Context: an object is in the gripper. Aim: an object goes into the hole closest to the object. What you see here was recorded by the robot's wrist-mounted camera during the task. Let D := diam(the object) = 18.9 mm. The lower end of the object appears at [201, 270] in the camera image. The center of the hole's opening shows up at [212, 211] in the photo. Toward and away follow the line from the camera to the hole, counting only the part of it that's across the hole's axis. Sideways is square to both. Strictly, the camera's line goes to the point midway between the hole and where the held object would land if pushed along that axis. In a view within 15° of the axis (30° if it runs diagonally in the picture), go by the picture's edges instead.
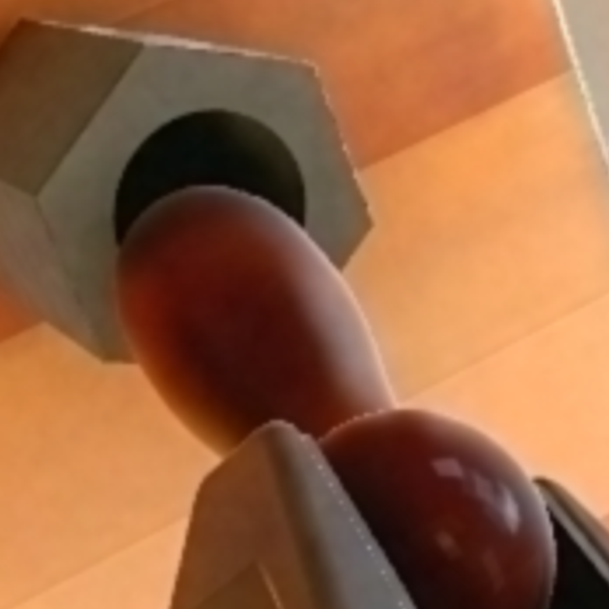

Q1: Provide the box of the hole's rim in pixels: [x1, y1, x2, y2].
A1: [113, 109, 305, 312]
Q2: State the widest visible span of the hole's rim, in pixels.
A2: 205 px
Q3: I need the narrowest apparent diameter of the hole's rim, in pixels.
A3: 189 px
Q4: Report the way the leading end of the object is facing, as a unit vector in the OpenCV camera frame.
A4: [-0.28, -0.24, 0.93]
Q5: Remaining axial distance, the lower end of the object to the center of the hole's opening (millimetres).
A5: 3.8 mm
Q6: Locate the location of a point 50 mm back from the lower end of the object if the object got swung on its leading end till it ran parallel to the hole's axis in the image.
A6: [443, 388]
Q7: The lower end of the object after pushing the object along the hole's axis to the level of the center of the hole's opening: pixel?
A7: [188, 263]
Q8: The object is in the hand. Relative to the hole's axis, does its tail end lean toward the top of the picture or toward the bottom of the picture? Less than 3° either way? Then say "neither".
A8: Down
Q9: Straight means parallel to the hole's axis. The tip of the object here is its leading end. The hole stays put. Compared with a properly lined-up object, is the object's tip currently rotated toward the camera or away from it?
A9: The tip is rotated 4.2° away from the camera.
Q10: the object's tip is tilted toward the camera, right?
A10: no
